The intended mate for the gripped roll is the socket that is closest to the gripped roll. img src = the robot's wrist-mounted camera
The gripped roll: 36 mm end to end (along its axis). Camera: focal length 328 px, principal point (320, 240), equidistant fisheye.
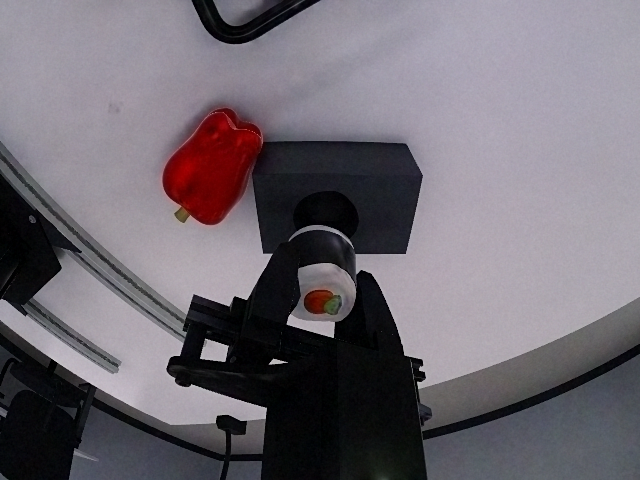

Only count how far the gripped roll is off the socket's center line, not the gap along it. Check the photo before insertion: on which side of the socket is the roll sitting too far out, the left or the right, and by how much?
The left, 4 mm

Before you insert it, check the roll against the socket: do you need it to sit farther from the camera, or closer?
Farther

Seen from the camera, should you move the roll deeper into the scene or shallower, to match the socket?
Deeper

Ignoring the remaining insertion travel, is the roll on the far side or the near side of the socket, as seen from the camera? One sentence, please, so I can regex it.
It is on the near side.
